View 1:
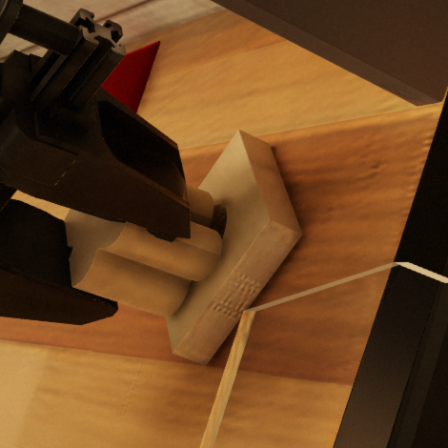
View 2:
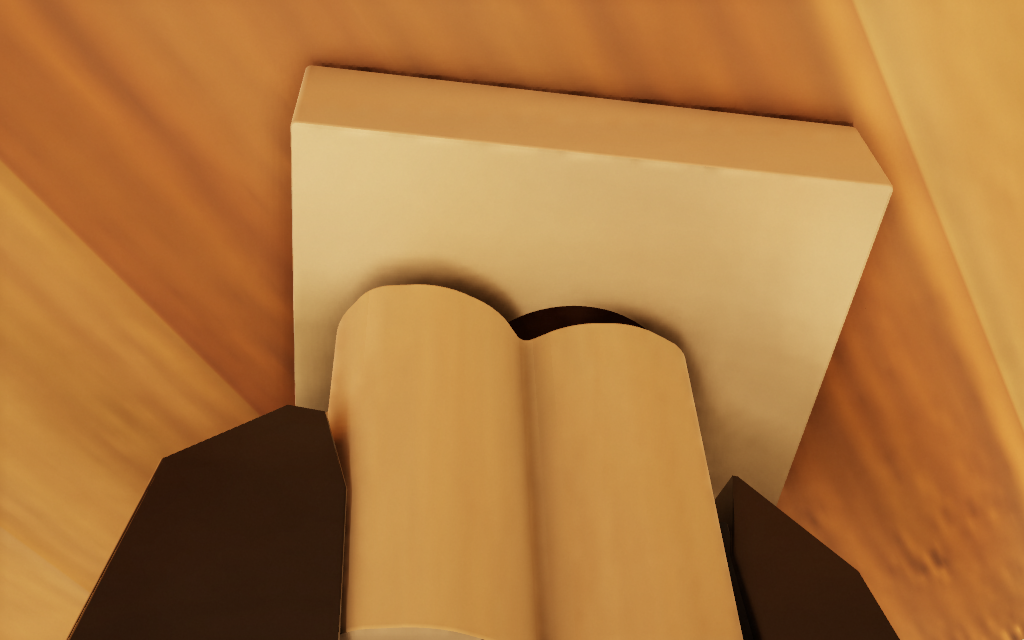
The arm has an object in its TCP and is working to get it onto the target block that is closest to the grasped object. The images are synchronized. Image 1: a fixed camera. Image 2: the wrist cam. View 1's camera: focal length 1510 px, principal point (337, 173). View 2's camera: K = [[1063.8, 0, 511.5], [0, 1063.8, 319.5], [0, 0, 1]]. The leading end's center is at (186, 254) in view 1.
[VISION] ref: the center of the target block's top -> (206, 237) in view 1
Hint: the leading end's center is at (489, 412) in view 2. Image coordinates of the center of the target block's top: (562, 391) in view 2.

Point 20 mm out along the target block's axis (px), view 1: (134, 207)
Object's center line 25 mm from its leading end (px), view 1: (98, 223)
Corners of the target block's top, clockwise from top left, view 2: (288, 122), (908, 174), (751, 578), (294, 558)
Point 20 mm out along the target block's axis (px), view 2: (585, 592)
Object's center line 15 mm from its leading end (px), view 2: (494, 579)
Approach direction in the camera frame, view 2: [-0.04, -0.61, 0.79]
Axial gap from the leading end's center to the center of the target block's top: 2 mm
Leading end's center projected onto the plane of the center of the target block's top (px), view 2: (488, 393)
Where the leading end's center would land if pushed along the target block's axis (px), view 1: (194, 257)
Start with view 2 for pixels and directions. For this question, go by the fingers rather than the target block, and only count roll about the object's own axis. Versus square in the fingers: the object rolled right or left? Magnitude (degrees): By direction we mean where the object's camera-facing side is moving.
Left, 1 deg
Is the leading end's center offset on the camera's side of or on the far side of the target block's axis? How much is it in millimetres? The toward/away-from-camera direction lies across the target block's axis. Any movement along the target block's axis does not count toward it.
0 mm
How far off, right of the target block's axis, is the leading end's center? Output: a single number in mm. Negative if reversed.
-6
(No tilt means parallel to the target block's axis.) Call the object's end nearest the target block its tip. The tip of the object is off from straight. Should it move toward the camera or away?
away
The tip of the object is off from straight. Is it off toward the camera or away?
toward
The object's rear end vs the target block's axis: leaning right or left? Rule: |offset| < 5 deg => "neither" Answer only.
neither
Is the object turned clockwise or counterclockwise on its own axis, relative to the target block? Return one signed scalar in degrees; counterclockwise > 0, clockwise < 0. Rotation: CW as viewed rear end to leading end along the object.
-11
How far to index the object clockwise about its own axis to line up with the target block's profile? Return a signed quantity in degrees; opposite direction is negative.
-11
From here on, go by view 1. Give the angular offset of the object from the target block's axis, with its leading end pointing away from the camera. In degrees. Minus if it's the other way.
7
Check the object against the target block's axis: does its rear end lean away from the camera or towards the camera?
Towards
